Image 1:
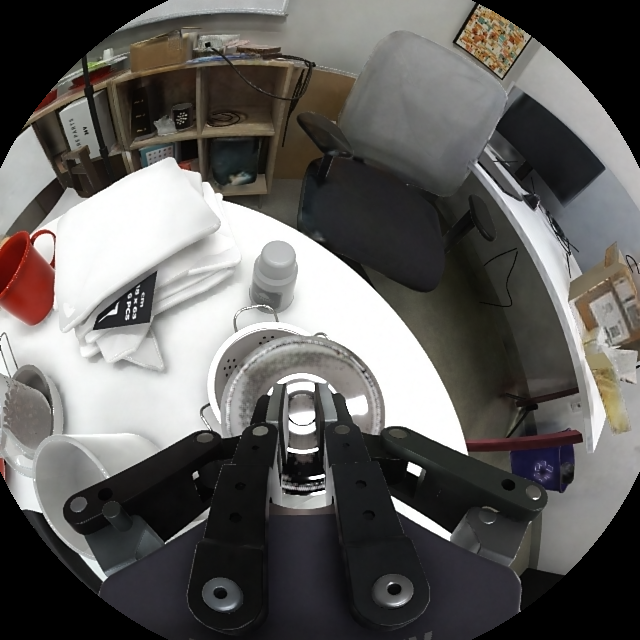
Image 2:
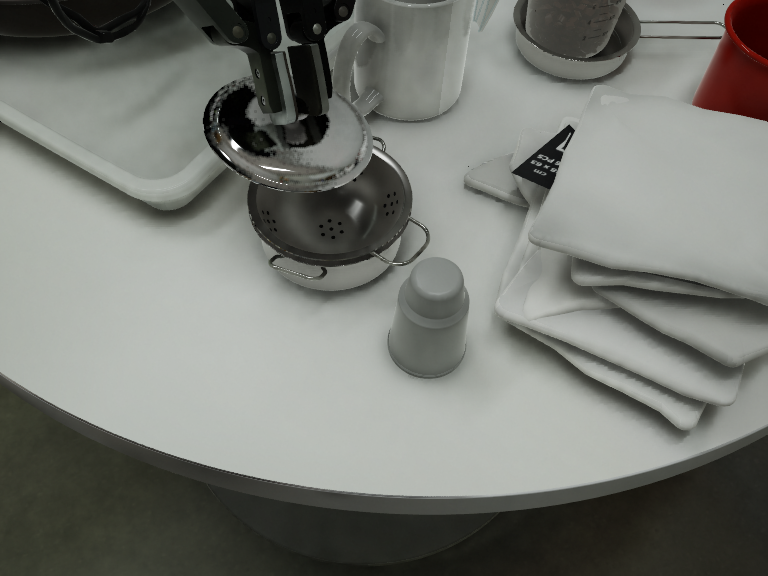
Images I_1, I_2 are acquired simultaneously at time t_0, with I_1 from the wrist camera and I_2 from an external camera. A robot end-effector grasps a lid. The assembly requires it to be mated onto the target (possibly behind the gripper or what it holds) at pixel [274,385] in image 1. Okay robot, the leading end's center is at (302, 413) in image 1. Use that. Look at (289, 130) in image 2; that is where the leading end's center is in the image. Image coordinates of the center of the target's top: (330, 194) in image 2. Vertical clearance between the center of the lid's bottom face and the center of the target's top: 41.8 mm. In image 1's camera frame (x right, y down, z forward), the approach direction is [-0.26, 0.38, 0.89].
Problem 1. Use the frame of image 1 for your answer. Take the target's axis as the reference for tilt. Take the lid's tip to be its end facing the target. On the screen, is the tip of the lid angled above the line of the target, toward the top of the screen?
No

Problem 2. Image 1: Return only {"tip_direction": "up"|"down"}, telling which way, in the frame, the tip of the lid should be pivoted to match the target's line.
{"tip_direction": "up"}

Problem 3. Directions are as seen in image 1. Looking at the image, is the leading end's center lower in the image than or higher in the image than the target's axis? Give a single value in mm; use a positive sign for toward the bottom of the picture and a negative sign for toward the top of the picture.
21

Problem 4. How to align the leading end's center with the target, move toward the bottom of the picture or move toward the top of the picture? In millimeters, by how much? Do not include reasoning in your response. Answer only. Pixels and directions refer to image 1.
up, 21 mm

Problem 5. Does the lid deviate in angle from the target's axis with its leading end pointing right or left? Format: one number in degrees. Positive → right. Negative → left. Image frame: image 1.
11

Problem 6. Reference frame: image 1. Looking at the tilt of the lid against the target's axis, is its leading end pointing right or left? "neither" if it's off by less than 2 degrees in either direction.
right

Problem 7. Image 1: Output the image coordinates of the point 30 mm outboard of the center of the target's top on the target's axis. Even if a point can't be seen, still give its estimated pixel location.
(278, 379)

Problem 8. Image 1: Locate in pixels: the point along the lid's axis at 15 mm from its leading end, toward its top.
(302, 410)

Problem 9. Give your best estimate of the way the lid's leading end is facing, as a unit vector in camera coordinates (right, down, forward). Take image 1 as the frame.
[-0.06, 0.45, 0.89]

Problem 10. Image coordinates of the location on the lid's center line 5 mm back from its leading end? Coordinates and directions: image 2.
(291, 124)

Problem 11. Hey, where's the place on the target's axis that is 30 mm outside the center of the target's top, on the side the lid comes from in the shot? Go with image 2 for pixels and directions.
(329, 159)

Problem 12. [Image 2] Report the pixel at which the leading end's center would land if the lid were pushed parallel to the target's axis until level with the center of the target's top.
(294, 180)

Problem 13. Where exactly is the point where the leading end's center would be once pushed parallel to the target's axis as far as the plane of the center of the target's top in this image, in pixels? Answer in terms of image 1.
(291, 414)

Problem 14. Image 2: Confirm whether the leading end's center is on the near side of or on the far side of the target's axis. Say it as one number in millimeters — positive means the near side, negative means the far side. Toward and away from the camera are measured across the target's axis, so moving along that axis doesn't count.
-12

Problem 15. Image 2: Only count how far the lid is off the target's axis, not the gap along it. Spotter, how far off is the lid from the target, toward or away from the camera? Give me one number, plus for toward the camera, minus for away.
-12 mm

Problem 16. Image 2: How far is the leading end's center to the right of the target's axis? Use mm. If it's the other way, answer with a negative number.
-21
